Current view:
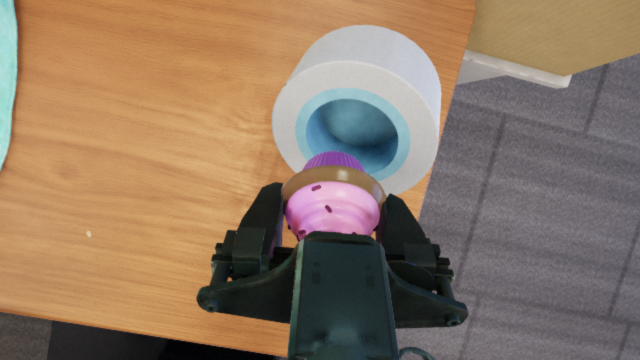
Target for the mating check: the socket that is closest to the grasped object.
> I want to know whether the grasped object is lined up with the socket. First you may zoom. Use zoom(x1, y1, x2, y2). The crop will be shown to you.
zoom(230, 90, 440, 300)
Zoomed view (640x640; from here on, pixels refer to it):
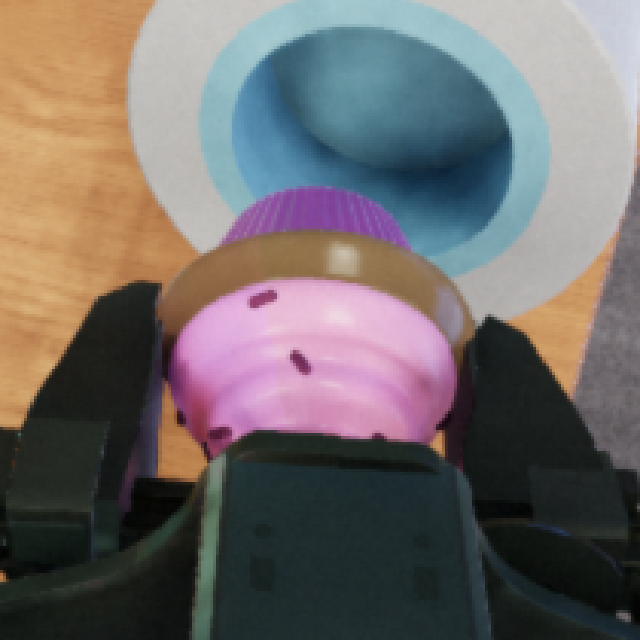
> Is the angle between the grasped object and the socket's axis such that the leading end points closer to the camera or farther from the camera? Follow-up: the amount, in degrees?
closer, 1 degree
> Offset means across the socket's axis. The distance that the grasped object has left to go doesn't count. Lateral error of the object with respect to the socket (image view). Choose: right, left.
Left
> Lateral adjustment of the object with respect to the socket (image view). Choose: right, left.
Right
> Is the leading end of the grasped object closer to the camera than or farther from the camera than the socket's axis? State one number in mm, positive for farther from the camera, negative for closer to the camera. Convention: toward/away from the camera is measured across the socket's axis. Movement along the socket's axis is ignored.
5.2
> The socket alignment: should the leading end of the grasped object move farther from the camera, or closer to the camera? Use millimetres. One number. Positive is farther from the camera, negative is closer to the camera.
-5.2
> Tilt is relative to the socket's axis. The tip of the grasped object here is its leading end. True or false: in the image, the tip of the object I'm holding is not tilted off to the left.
False
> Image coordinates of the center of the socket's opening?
[368, 153]
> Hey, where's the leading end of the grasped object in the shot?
[315, 246]
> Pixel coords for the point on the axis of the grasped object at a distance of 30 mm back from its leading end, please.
[312, 381]
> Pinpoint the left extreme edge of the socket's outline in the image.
[232, 108]
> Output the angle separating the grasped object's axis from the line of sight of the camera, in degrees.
45 degrees
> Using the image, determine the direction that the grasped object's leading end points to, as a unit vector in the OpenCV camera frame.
[0.04, -0.72, 0.70]
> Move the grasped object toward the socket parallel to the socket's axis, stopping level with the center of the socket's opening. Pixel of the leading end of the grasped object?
[343, 168]
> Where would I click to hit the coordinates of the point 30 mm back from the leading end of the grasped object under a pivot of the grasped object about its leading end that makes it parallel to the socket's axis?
[273, 369]
